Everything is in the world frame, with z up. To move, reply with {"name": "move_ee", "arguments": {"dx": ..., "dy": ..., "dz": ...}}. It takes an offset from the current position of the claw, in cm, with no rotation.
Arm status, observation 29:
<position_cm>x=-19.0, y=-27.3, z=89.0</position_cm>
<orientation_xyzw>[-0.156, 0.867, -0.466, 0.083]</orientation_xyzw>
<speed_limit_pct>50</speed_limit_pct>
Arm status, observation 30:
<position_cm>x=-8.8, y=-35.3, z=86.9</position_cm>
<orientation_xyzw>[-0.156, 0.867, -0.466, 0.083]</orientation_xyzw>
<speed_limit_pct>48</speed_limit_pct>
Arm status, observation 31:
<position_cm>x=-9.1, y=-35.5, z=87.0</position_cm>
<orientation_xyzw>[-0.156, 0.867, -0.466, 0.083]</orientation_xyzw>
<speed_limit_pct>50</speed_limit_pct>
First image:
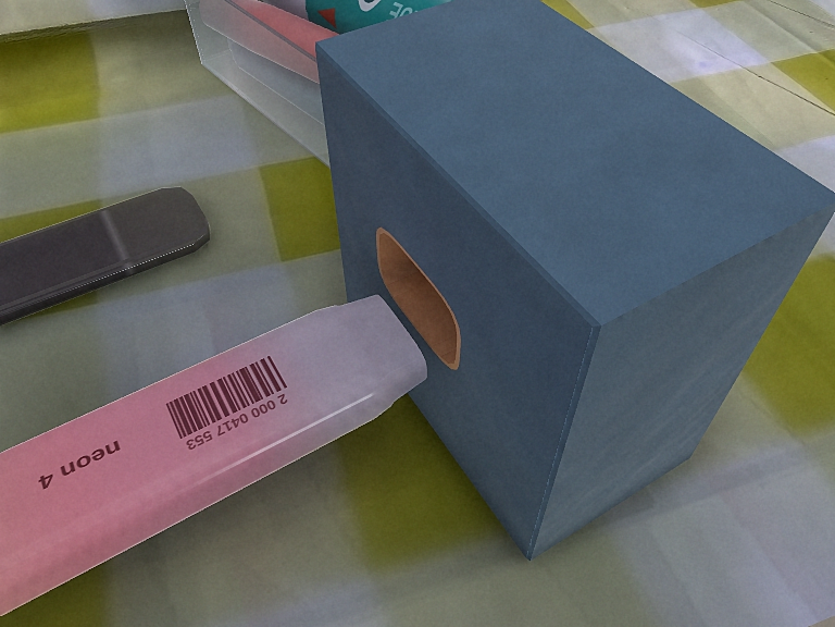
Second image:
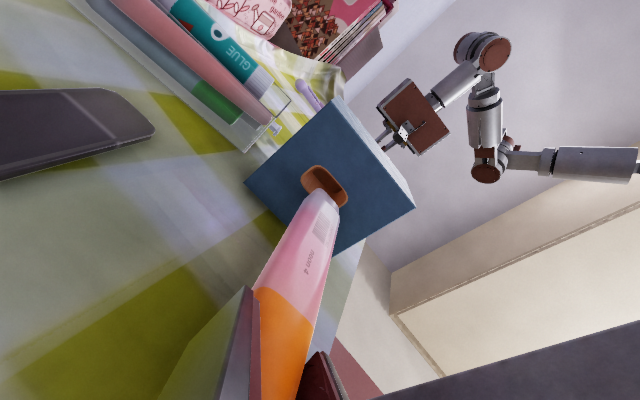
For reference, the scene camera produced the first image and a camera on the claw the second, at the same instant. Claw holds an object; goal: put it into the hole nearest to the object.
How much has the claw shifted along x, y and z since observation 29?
x=9.9, y=-8.2, z=-2.0
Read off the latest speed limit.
50%
